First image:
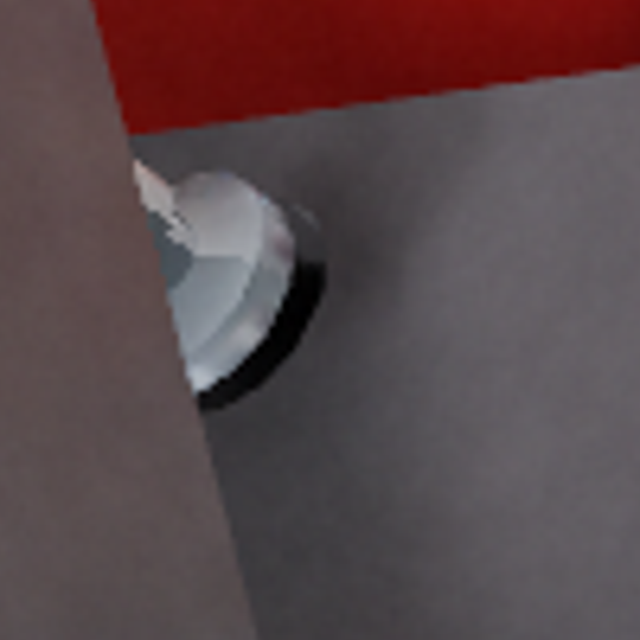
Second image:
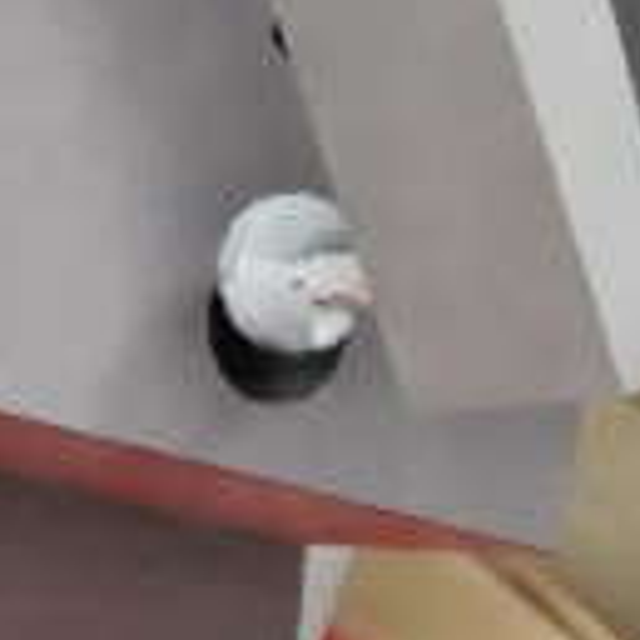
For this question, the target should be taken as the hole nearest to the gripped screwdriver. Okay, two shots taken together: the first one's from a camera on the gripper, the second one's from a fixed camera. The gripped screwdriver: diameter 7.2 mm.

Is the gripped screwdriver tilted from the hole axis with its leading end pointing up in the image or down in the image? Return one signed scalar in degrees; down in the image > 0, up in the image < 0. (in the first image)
-1
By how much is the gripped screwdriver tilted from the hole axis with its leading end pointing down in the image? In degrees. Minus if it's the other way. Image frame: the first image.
-1
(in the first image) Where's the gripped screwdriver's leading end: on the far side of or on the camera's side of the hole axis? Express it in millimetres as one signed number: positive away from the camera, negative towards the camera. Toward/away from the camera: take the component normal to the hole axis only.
-2.7
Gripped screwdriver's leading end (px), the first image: [214, 302]
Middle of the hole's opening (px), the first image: [232, 305]
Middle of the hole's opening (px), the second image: [277, 323]
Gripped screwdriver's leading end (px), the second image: [279, 275]
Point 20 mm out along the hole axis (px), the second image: [539, 310]
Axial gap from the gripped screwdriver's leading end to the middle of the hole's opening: 2.7 mm
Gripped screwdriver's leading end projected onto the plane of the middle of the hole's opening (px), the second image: [247, 277]
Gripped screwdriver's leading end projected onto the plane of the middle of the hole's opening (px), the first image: [266, 346]
